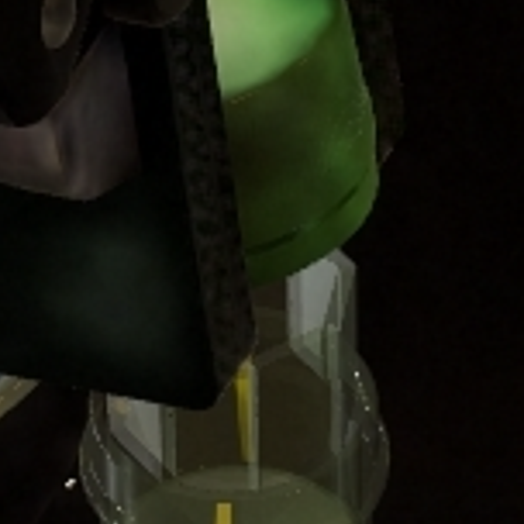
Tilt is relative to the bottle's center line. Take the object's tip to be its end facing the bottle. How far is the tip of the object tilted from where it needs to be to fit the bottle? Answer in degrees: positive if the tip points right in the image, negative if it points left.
+9°

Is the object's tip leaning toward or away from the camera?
It's leaning toward the camera.

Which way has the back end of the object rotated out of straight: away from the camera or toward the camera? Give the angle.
Away from the camera, 5°

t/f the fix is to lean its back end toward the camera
true
